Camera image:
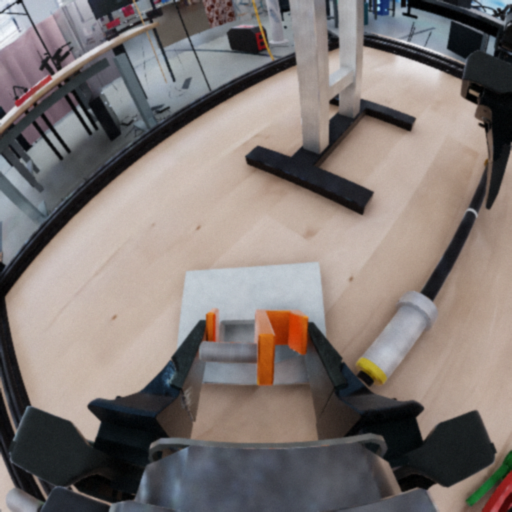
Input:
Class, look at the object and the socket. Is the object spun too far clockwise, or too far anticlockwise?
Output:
clockwise

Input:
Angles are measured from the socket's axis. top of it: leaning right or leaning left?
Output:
right

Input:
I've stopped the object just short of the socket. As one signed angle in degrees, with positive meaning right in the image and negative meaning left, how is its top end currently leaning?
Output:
9.7°

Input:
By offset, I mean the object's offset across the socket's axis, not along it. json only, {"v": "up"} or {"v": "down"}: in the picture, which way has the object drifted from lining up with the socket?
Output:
{"v": "up"}

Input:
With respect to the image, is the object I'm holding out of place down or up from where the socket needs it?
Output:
up

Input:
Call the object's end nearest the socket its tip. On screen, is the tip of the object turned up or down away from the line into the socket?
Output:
up

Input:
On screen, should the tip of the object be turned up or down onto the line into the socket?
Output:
down

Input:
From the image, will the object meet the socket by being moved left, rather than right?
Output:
No

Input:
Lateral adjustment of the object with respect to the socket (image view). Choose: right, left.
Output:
Right

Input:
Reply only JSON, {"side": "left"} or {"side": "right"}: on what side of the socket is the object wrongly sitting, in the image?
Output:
{"side": "left"}
